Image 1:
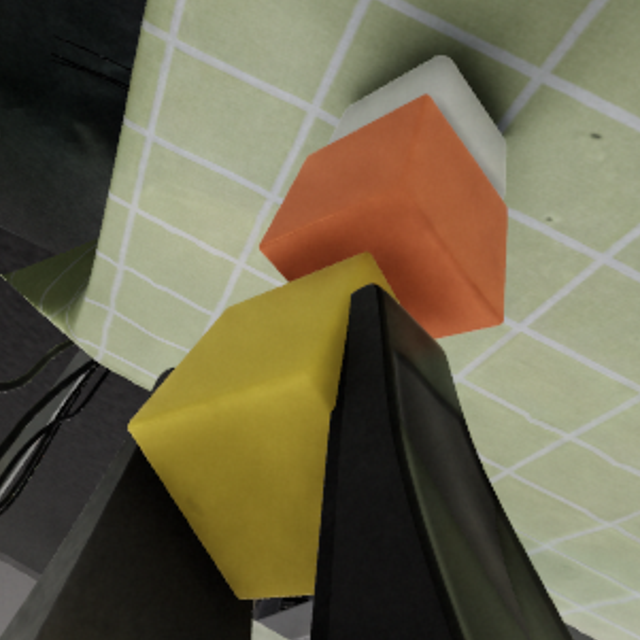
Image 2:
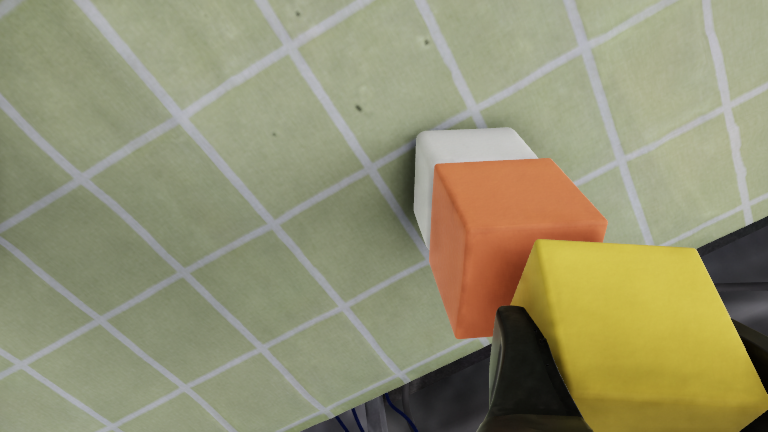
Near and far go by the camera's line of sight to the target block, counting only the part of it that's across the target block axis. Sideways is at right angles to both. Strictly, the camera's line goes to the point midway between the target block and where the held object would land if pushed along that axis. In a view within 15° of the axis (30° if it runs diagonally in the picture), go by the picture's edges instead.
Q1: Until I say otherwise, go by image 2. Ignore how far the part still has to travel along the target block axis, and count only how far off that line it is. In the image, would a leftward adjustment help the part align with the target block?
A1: Yes
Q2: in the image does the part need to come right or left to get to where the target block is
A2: left
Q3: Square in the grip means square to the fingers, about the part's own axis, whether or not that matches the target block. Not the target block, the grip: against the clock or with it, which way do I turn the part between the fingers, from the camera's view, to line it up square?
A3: against
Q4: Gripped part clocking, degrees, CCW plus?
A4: -3.1°
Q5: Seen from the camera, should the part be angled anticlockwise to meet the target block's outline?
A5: Yes
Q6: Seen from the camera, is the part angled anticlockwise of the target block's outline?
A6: No
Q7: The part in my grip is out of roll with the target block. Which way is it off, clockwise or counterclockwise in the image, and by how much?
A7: Clockwise, by 2.0°.
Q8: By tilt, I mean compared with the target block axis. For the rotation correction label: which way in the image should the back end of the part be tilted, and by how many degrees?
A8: Right, 15.3°
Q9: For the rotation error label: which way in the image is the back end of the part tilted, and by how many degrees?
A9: Left, 15.3°
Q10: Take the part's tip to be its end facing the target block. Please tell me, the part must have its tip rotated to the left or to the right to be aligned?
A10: To the left.
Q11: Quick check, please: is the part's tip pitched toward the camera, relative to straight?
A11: Yes
